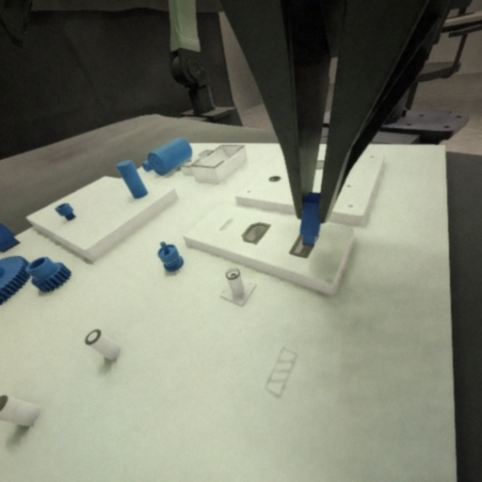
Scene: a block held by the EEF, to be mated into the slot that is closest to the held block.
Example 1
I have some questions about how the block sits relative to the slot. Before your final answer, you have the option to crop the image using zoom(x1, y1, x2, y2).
zoom(230, 160, 370, 300)
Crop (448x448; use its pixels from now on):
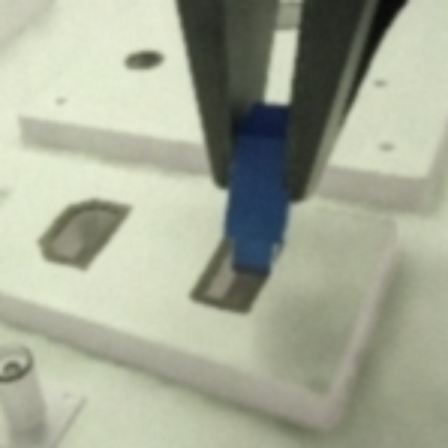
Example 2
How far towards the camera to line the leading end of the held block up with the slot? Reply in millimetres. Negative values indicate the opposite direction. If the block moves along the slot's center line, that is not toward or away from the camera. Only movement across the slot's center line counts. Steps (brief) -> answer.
Leading end at (260, 239), slot at (238, 267)
Gap along the axis ≈ 14.0 mm
Pushed straight in, it lands at (258, 294)
Its miss has a component of 25.8 px towards the camera
Scale that way ≈ 3.47 px/mm
Offset = 25.8 / 3.47 = 7.4 mm
So: -7.4
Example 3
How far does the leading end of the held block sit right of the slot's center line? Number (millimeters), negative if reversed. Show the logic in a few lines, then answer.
Leading end at (260, 239), slot at (238, 267)
Gap along the axis ≈ 14.0 mm
Pushed straight in, it lands at (258, 294)
Its miss has a component of 20.6 px right
Scale that way ≈ 5.22 px/mm
Offset = 20.6 / 5.22 = 3.9 mm
So: 3.9
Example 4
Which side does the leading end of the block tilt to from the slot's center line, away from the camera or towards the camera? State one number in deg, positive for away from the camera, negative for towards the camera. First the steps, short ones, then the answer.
If it were straight, the block would be seen about 49° from end-on
It's seen about 47° from end-on
Its top leans 49 - 47 = 2° towards the camera, so its leading end points away from the camera
So: 2
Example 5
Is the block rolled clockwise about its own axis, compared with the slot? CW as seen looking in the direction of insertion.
no
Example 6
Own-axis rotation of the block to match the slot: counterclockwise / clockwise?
clockwise
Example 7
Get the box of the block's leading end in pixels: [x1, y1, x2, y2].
[231, 205, 287, 278]
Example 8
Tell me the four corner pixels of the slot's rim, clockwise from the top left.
(237, 234), (272, 242), (239, 304), (202, 294)
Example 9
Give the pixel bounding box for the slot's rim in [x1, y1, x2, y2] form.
[202, 234, 272, 304]
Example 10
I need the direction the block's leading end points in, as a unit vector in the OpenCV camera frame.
[0.15, 0.71, 0.69]
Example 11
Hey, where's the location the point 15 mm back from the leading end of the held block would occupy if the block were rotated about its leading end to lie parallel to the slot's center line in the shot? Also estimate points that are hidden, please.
(262, 172)
